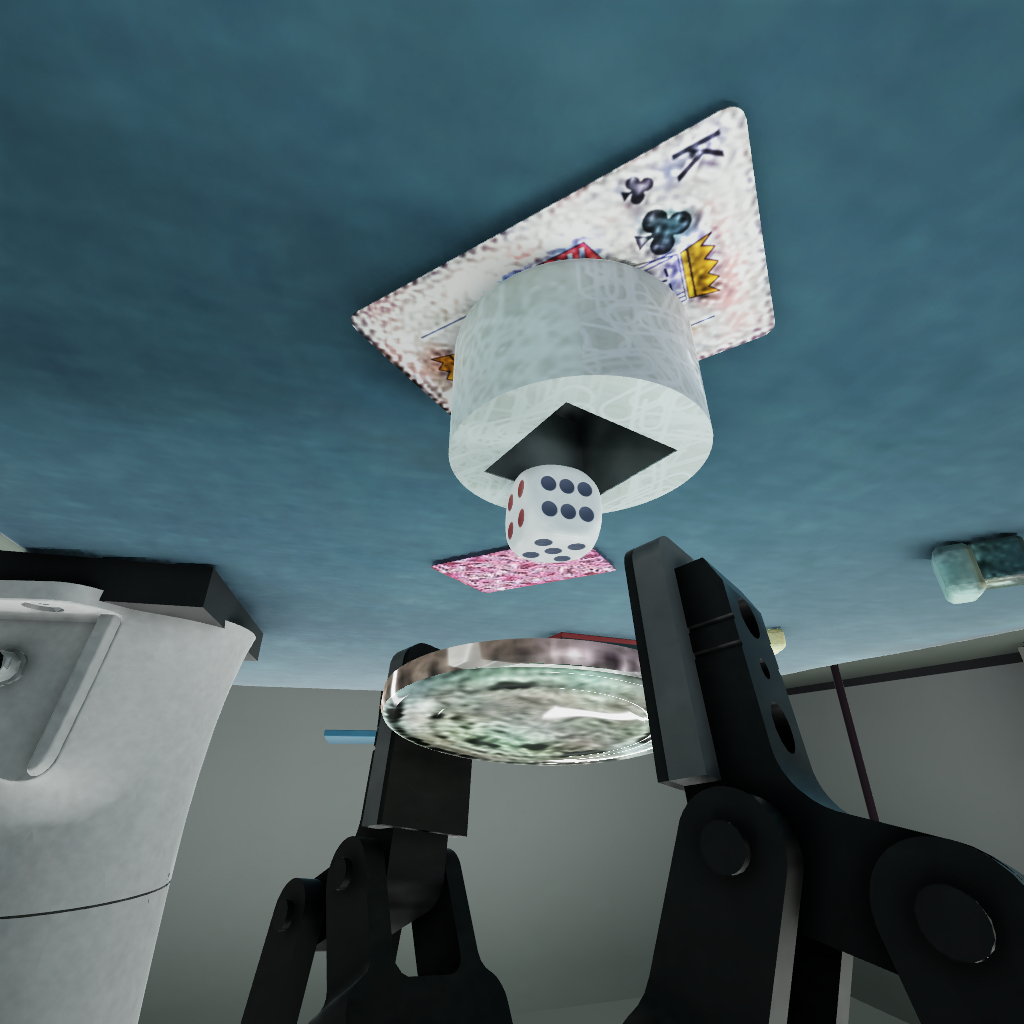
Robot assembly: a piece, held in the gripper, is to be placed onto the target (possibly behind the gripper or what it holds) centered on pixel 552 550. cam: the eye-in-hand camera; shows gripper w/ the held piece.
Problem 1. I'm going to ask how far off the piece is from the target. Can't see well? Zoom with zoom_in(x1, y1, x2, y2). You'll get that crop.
zoom_in(350, 450, 810, 910)
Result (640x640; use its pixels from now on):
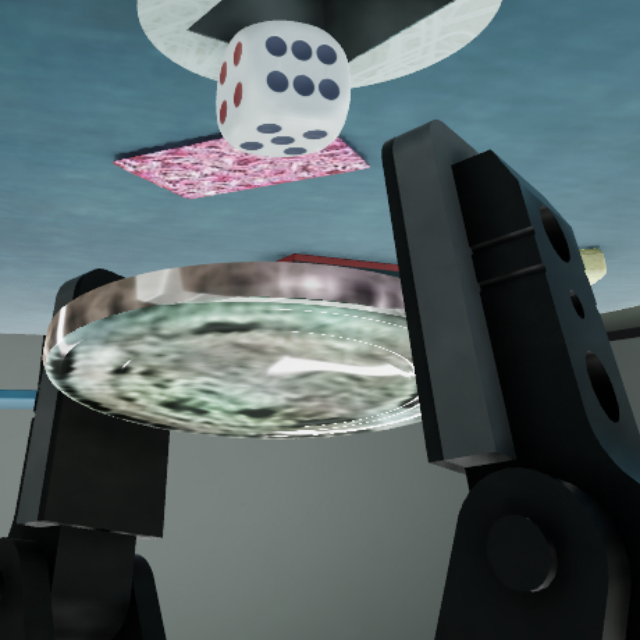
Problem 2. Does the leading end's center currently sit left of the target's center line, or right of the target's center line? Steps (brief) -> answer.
Leading end at [264, 356], target at [282, 140]
Gap along the axis ≈ 32.1 mm
Pushed straight on, it lands at [260, 140]
Its miss has a component of 22.0 px left
Scale that way ≈ 6.33 px/mm
Offset = 22.0 / 6.33 = 3.5 mm
Answer: left
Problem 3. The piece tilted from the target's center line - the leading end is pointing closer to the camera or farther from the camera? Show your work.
If it were straight, the piece would be seen about 85° from end-on
It's seen about 72° from end-on
Its back end leans 85 - 72 = 13° closer to the camera, so its leading end points farther from the camera
Answer: farther
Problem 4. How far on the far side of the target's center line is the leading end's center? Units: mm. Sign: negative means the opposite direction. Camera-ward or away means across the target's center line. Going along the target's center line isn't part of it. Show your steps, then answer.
Leading end at [264, 356], target at [282, 140]
Gap along the axis ≈ 32.1 mm
Pushed straight on, it lands at [260, 140]
Its miss has a component of 0.7 px closer to the camera
Scale that way ≈ 2.3 px/mm
Offset = 0.7 / 2.3 = 0.3 mm
Answer: -0.3
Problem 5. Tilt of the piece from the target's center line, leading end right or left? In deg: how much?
1° right
